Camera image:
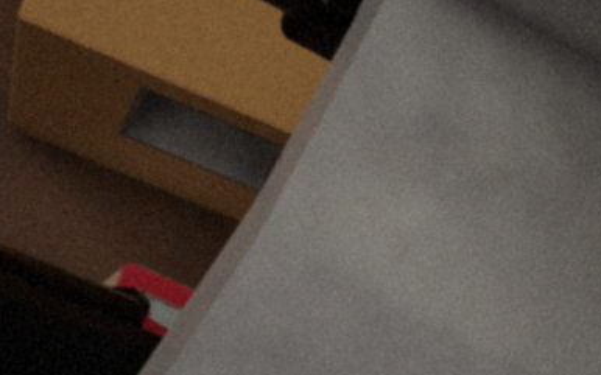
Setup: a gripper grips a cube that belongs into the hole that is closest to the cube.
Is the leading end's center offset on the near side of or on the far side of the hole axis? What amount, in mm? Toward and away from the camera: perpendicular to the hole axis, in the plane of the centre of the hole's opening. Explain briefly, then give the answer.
Leading end at [180, 311], hole at [208, 144]
Gap along the axis ≈ 36.6 mm
Pushed straight in, it lands at [248, 126]
Its miss has a component of 31.1 px to the near side
Scale that way ≈ 1.62 px/mm
Offset = 31.1 / 1.62 = 19.2 mm
So: 19.2 mm to the near side

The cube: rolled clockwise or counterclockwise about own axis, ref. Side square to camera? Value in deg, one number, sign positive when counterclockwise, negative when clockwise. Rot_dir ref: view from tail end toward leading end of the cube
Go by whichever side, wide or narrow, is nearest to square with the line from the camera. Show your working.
Across its leading end, its midline runs from [103, 277] to [254, 344]
Square to the camera, that would run from [100, 282] to [259, 341]
So it's rolled about 13° clockwise
So: -13

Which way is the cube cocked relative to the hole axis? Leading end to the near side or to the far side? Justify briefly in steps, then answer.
If it were straight, the cube would be seen about 82° from end-on
It's seen about 74° from end-on
Its tail end leans 82 - 74 = 8° to the near side, so its leading end points to the far side
So: far side

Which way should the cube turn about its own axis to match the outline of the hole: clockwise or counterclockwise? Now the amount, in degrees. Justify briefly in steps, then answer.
Across its leading end, its midline runs from [103, 277] to [254, 344]
Matched to the hole, that would run from [101, 279] to [256, 343]
So it's rolled about 5° clockwise
So: 5 degrees counterclockwise

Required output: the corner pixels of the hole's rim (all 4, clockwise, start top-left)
[147, 90], [302, 156], [259, 190], [124, 134]

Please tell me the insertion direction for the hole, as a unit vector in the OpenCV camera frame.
[0.33, -0.90, 0.29]

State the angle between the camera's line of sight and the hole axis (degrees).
73

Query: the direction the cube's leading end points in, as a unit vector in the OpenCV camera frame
[0.31, -0.86, 0.42]

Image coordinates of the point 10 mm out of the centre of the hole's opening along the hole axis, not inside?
[191, 189]

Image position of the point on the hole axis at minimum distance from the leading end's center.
[143, 314]
